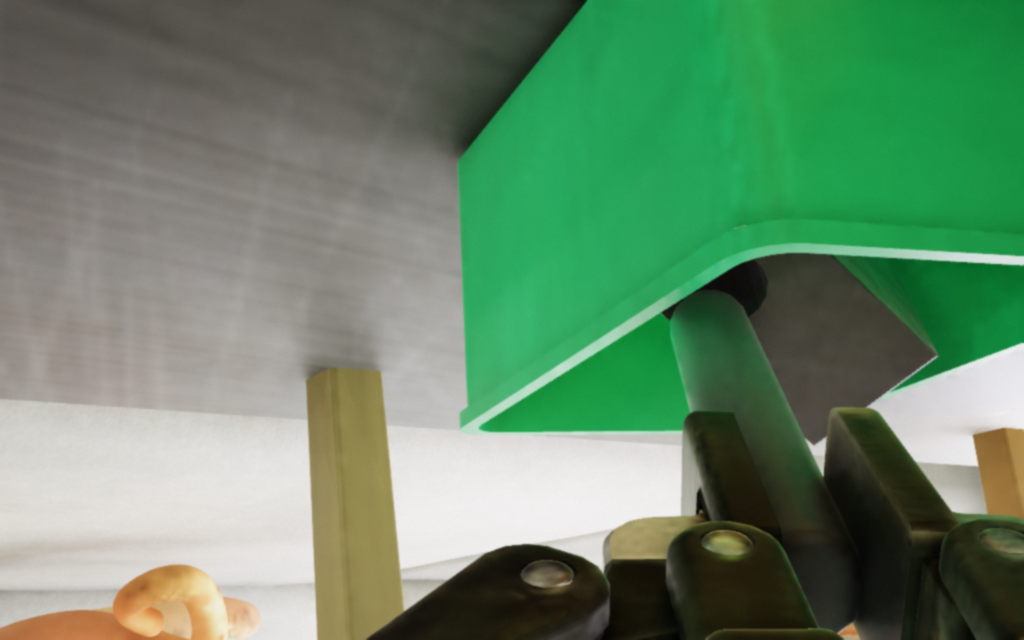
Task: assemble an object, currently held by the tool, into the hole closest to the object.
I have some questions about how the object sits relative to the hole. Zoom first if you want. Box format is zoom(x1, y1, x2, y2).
zoom(530, 140, 970, 580)
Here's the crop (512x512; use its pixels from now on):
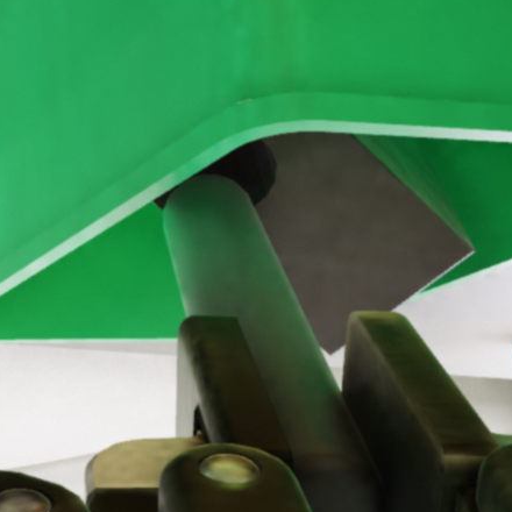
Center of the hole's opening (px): (227, 173)
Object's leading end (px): (207, 214)
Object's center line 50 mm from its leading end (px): (246, 324)
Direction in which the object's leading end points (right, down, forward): [0.04, -0.31, 0.95]
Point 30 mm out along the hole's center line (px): (251, 267)
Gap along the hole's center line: 6 mm
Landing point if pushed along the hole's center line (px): (203, 197)
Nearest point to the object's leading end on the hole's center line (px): (231, 189)

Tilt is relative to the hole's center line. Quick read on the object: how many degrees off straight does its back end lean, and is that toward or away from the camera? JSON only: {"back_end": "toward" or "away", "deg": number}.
{"back_end": "toward", "deg": 13}

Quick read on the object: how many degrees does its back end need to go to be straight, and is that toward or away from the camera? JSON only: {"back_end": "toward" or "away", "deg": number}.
{"back_end": "away", "deg": 13}

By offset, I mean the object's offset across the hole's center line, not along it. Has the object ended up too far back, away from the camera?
Yes

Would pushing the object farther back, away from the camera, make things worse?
Yes

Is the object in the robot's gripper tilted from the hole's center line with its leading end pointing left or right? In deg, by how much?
Left, 3°
